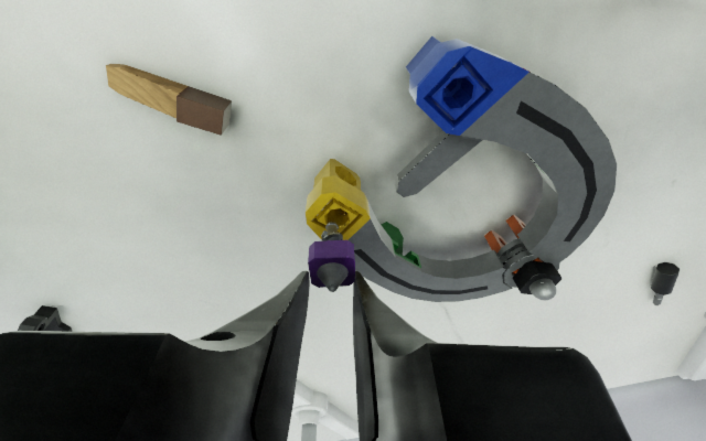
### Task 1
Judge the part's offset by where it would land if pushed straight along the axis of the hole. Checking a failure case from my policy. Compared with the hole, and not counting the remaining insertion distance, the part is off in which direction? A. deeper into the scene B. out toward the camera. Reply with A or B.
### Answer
A
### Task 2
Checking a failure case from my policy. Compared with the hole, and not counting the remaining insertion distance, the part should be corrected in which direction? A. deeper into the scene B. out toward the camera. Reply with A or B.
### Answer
B
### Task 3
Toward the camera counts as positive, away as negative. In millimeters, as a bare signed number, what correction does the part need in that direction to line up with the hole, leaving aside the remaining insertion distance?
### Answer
3.1
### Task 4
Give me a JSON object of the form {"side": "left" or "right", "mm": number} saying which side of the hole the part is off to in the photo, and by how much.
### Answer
{"side": "left", "mm": 2.8}
